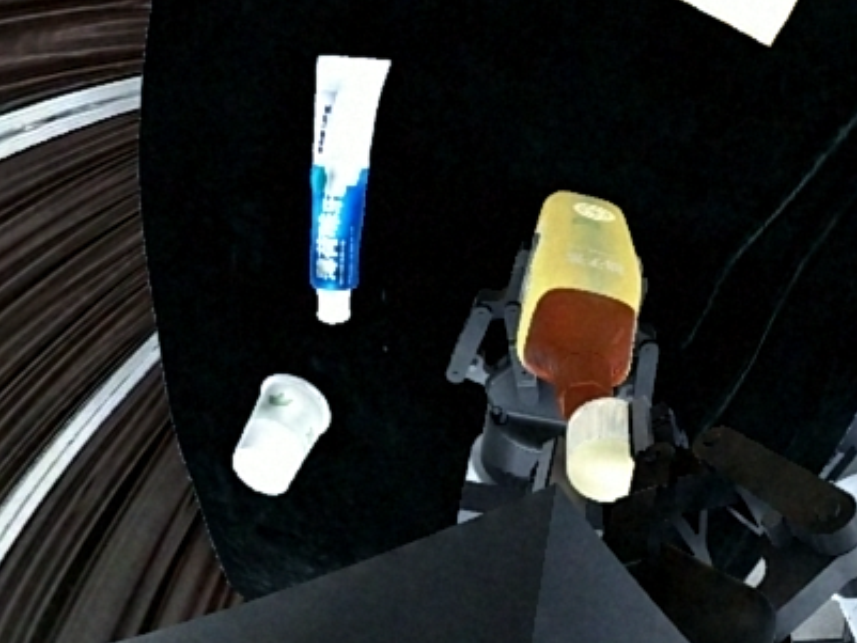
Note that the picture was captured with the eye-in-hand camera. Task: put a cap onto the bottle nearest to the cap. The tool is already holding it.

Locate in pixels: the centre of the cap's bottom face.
(608, 430)

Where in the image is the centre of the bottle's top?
(586, 404)

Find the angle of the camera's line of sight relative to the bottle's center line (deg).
38 degrees

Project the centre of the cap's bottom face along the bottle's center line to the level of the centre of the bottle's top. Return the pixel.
(605, 403)

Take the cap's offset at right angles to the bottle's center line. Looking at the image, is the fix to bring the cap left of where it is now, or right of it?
The fix is to bring it left.

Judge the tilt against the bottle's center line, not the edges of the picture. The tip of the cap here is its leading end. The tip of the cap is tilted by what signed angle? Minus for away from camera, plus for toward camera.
-6°

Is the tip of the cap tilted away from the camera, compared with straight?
Yes
